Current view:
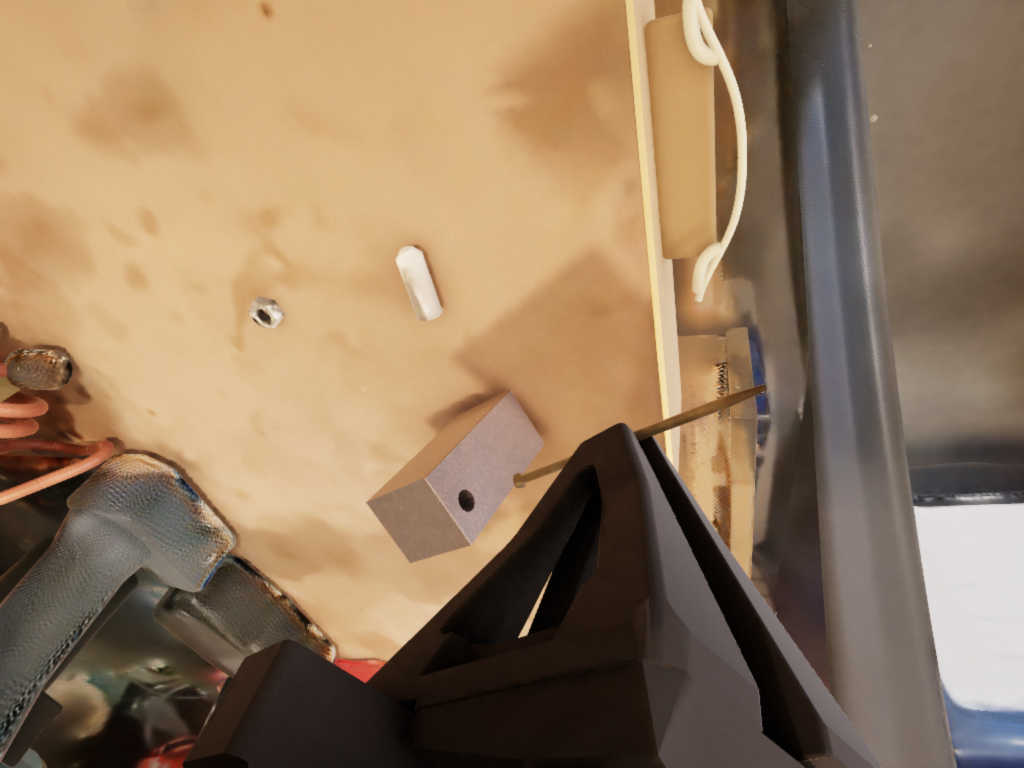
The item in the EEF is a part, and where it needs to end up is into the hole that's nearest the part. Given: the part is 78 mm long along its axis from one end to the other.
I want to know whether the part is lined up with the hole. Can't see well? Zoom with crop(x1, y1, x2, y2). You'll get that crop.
crop(430, 390, 620, 580)
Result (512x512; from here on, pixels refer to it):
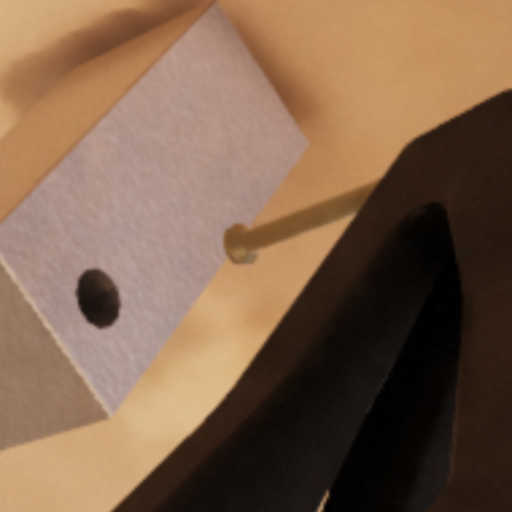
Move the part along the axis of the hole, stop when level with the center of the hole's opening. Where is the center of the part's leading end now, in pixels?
(99, 296)
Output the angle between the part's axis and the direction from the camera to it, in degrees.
43.8°
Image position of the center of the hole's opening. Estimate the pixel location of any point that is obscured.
(98, 298)
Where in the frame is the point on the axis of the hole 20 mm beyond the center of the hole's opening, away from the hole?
(222, 253)
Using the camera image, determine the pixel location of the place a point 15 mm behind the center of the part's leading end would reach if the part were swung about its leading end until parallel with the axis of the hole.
(341, 208)
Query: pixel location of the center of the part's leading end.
(235, 246)
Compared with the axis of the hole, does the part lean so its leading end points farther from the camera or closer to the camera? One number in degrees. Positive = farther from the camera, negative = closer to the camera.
+7.9
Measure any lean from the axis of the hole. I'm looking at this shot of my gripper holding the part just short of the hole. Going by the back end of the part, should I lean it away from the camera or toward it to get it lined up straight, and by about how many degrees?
Away from the camera, 7.9°
